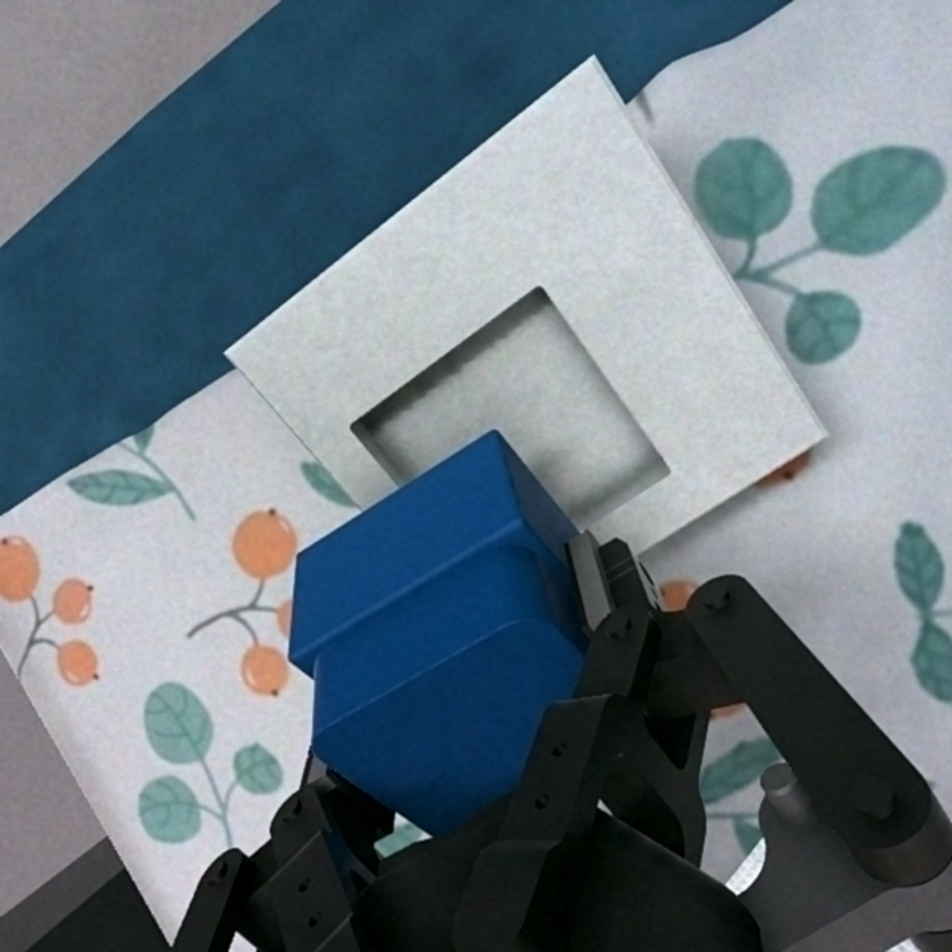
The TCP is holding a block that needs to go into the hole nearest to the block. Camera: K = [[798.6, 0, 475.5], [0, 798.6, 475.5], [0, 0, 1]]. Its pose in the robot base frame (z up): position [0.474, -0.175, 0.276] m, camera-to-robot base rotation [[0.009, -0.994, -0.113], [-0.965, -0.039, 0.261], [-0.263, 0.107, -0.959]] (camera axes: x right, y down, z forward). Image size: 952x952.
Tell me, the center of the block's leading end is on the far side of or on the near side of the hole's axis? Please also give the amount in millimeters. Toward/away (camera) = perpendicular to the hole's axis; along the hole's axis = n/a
far side, 28 mm

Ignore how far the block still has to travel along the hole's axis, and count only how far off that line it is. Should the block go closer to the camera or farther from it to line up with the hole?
Closer

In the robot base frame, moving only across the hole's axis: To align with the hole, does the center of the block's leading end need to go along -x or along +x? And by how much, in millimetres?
+x, 27 mm

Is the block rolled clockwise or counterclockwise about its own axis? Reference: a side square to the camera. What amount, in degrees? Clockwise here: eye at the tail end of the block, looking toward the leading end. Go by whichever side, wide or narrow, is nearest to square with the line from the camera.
counterclockwise, 27°

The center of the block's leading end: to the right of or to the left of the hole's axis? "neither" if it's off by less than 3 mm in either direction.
left

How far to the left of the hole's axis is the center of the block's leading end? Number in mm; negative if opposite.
14

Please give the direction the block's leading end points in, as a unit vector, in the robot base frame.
[0.47, 0.36, -0.80]

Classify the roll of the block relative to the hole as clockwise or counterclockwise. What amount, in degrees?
clockwise, 2°

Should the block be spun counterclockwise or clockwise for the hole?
Counterclockwise

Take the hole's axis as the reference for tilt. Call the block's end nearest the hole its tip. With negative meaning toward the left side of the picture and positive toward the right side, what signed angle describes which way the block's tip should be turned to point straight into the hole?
+8°

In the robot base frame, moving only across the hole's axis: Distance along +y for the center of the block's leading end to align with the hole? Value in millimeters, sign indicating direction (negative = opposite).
-15

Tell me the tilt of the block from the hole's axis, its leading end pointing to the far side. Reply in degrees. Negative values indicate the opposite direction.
-14

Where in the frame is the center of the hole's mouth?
(511, 449)

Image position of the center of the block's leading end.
(461, 564)

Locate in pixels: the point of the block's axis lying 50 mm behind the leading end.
(486, 713)

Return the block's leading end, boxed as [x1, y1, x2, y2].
[293, 424, 614, 675]

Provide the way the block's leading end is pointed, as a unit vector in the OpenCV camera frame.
[-0.13, -0.57, 0.81]

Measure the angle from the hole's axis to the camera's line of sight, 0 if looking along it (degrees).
20°

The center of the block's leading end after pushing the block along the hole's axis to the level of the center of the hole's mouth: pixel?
(462, 541)
